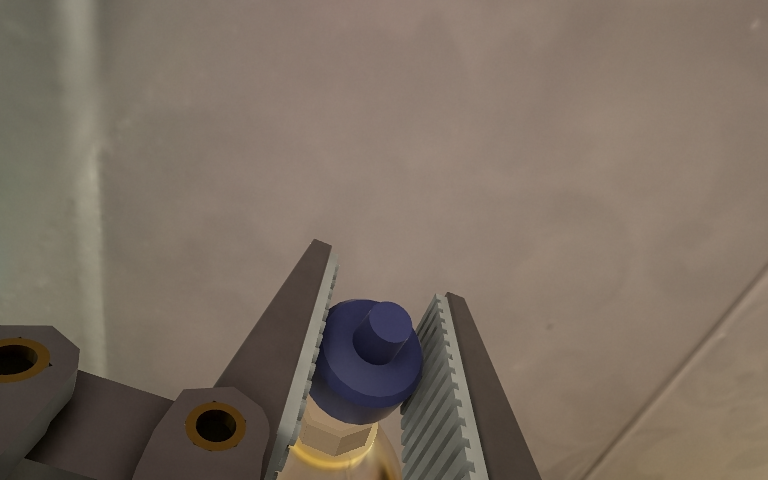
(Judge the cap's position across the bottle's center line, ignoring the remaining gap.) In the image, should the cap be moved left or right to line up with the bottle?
Left
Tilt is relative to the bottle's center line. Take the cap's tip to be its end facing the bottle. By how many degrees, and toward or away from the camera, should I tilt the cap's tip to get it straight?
15 degrees, toward the camera.
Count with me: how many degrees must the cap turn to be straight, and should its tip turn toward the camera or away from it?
15 degrees, toward the camera.
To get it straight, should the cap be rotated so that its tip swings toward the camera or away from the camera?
Toward the camera
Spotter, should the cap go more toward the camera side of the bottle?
Yes
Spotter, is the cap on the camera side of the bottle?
No
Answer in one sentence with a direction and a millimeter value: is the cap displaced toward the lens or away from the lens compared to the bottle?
It is displaced 4 mm away from the lens.
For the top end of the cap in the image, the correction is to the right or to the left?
left
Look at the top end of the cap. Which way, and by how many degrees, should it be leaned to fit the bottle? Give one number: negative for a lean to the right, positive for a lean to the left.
+9°
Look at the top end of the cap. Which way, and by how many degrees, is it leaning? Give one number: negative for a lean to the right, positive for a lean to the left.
-9°
